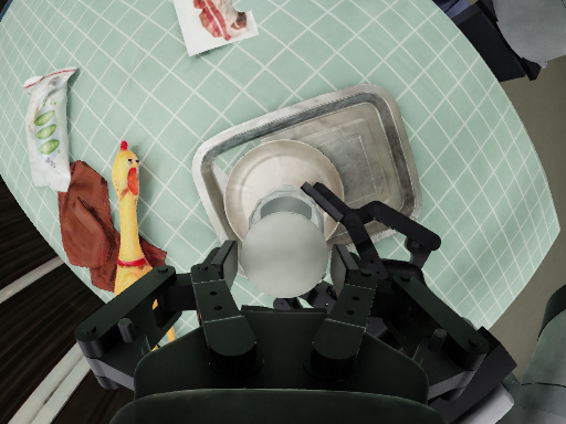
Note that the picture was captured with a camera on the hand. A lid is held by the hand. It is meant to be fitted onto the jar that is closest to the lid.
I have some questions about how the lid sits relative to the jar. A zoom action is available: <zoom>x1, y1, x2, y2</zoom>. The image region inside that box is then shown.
<zoom>240, 170, 400, 330</zoom>
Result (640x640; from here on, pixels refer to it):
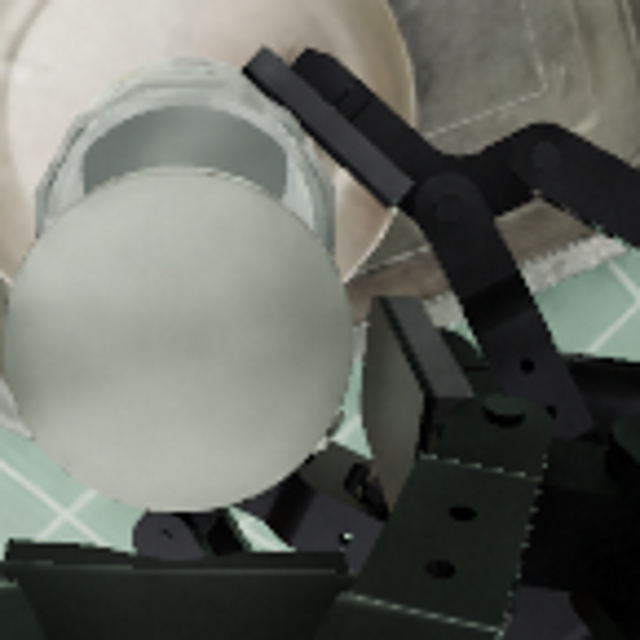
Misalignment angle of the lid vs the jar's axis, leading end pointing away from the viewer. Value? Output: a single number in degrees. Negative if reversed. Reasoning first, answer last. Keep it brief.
Leading end at [189, 339]
10 mm back along its center line: [189, 353]
If it were straight, that would be at [190, 365]
The difference has a component of 11.1 px toward the viewer
At about 6.04 px/mm, that's 11.1 / 6.04 = 1.8 mm
Its rear end leans asin(1.8 / 10) = 10° that way, so its leading end points away from the viewer
Answer: 10
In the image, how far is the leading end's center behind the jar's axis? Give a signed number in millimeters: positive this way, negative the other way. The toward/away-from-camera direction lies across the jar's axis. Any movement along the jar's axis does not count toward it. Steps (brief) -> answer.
Leading end at [189, 339], jar at [185, 233]
Gap along the axis ≈ 7.4 mm
Pushed straight on, it lands at [188, 321]
Its miss has a component of 88.6 px away from the viewer
Scale that way ≈ 5.73 px/mm
Offset = 88.6 / 5.73 = 15.5 mm
Answer: 15.5
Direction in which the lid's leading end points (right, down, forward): [0.01, -0.05, 1.00]
